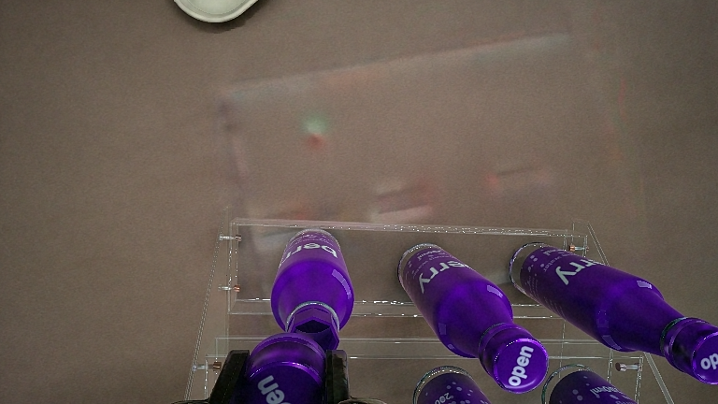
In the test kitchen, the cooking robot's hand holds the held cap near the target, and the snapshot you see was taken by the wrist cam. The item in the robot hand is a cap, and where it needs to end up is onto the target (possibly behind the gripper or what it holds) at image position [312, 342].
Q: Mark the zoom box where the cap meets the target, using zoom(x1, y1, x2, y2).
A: zoom(180, 204, 380, 404)
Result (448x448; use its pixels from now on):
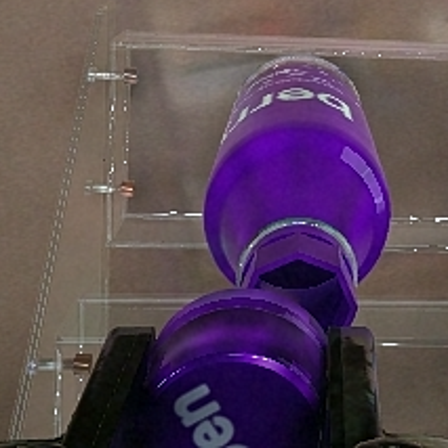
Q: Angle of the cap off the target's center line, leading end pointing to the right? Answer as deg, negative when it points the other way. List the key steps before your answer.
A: Leading end at (242, 374)
10 mm back along its center line: (236, 410)
If it were straight, that would be at (238, 405)
The difference has a component of 2.3 px to the left
At about 6.85 px/mm, that's 2.3 / 6.85 = 0.3 mm
Its back end leans asin(0.3 / 10) = 2° that way, so its leading end points to the right
=> 2
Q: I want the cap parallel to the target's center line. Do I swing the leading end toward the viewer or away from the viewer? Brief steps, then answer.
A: If it were straight, the cap would be seen about 26° from end-on
It's seen about 31° from end-on
Its back end leans 31 - 26 = 5° away from the viewer, so its leading end points toward the viewer
=> Away
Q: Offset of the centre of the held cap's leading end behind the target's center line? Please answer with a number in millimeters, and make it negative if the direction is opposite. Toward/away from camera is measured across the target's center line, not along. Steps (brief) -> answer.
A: Leading end at (242, 374), target at (298, 310)
Gap along the axis ≈ 41.6 mm
Pushed straight on, it lands at (253, 276)
Its miss has a component of 33.3 px toward the viewer
Scale that way ≈ 4.85 px/mm
Offset = 33.3 / 4.85 = 6.9 mm
=> -6.9
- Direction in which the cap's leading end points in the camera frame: [-0.06, -0.17, 0.98]
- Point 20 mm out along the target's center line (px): (298, 355)
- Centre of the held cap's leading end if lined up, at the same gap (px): (298, 416)
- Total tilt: 5°
